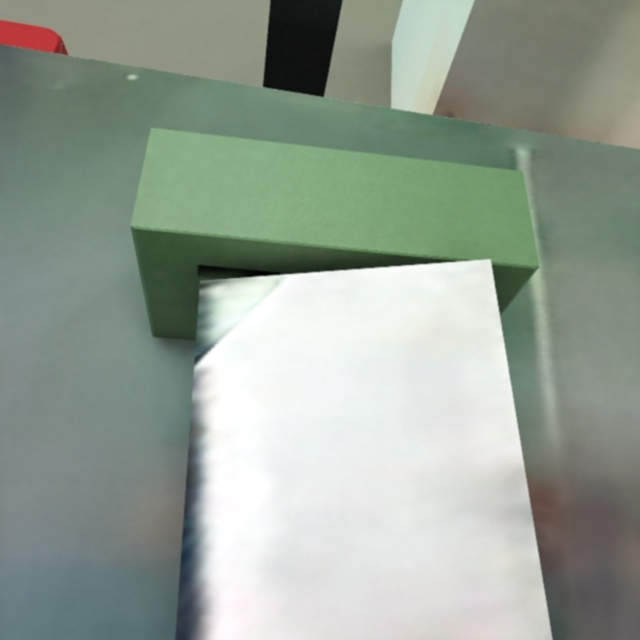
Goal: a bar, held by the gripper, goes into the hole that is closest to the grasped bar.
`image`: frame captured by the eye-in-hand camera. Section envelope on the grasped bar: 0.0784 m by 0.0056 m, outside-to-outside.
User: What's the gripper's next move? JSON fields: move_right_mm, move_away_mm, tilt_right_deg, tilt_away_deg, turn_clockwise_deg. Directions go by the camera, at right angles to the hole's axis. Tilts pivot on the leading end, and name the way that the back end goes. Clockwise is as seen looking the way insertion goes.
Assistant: {"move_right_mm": -2.3, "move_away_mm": 11.4, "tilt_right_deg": -2, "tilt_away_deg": -3, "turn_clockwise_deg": 14}
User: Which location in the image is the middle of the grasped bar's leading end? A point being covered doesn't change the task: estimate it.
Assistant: (343, 275)
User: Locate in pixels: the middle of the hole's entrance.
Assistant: (335, 284)
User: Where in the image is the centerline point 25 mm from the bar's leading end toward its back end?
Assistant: (347, 359)
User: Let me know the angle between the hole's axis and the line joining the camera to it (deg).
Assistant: 57.6
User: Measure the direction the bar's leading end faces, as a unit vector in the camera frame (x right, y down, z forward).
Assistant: [-0.02, -0.90, 0.44]
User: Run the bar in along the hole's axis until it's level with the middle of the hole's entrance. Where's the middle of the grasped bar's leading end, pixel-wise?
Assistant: (343, 262)
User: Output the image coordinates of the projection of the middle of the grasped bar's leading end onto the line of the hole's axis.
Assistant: (335, 296)
